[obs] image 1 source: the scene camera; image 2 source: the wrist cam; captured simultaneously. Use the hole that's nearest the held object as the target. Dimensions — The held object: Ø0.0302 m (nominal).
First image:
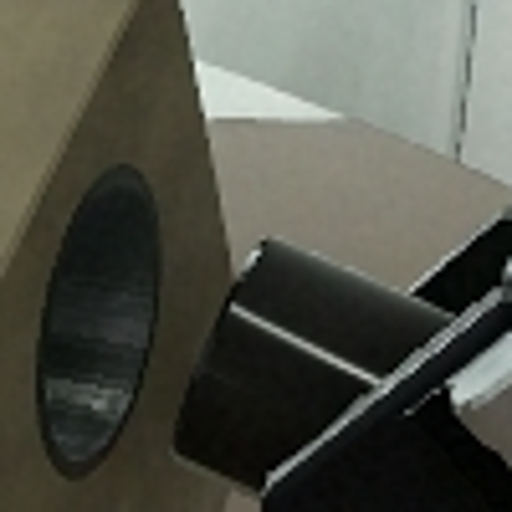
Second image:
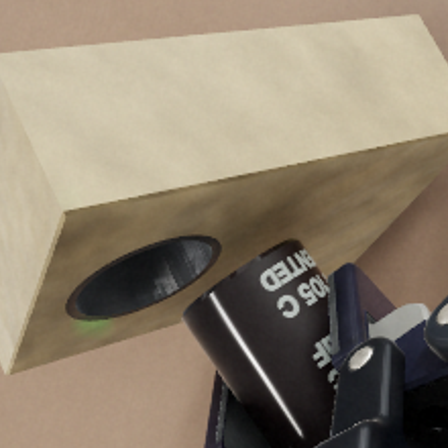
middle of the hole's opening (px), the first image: (105, 323)
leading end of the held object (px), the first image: (220, 347)
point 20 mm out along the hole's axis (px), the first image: (281, 357)
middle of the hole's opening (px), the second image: (145, 279)
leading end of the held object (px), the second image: (238, 276)
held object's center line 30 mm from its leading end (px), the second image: (318, 392)
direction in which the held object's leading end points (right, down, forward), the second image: [-0.57, -0.82, -0.03]
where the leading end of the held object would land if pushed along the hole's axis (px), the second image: (221, 242)
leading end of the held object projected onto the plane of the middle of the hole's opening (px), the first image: (155, 334)
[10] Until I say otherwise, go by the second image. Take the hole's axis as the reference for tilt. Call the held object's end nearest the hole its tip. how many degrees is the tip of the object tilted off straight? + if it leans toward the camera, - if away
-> +12°
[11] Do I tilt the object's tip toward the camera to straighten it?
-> No.
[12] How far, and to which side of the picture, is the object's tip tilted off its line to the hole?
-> 9° to the left
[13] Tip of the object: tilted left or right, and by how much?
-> Left by 9°
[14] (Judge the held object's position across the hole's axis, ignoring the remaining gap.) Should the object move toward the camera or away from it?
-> away
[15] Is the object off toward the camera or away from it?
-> toward
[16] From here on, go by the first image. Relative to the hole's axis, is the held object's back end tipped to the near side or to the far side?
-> far side
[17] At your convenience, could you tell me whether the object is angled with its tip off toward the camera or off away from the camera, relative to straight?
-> Toward
